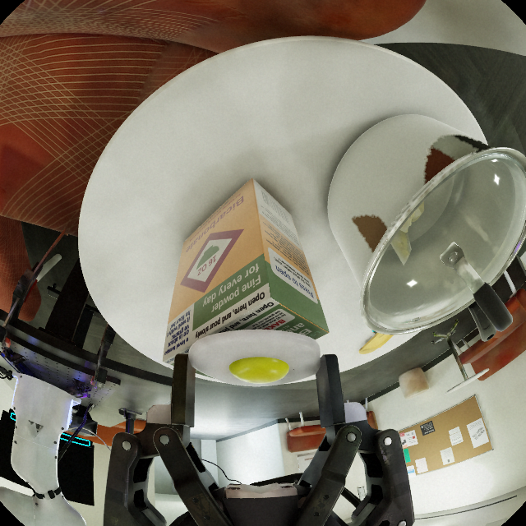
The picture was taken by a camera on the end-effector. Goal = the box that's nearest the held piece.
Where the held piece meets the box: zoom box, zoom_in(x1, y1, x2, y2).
zoom_in(140, 160, 450, 470)
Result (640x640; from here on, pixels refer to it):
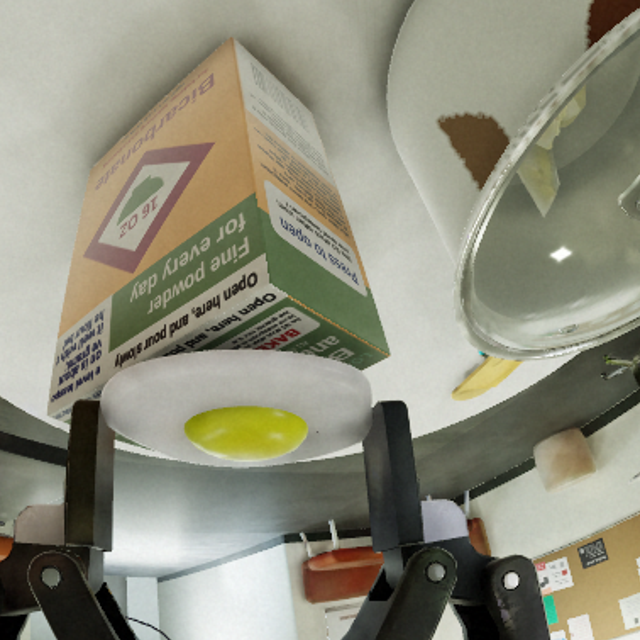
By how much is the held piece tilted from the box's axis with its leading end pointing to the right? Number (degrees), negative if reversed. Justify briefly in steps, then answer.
Leading end at [244, 413]
10 mm back along its center line: [245, 449]
If it were straight, that would be at [248, 449]
The difference has a component of 3.0 px to the left
At about 4.04 px/mm, that's 3.0 / 4.04 = 0.7 mm
Its tail end leans asin(0.7 / 10) = 4° that way, so its leading end points to the right
=> +4
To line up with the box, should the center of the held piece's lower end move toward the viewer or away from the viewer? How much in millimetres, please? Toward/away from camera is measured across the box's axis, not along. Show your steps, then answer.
Leading end at [244, 413], box at [204, 397]
Gap along the axis ≈ 8.0 mm
Pushed straight on, it lands at [241, 386]
Its miss has a component of 7.9 px toward the viewer
Scale that way ≈ 1.62 px/mm
Offset = 7.9 / 1.62 = 4.9 mm
=> away, 4.9 mm
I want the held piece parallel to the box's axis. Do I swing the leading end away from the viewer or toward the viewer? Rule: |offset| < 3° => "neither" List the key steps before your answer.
If it were straight, the held piece would be seen about 66° from end-on
It's seen about 66° from end-on
Its tail end leans 66 - 66 = 0°
=> neither
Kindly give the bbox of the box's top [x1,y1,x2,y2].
[43, 281, 392, 457]
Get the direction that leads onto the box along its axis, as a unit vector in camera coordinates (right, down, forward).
[-0.10, -0.68, 0.72]
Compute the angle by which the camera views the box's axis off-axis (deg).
64°
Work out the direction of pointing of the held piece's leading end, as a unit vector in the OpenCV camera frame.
[-0.03, -0.68, 0.73]
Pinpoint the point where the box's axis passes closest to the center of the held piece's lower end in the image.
[206, 423]
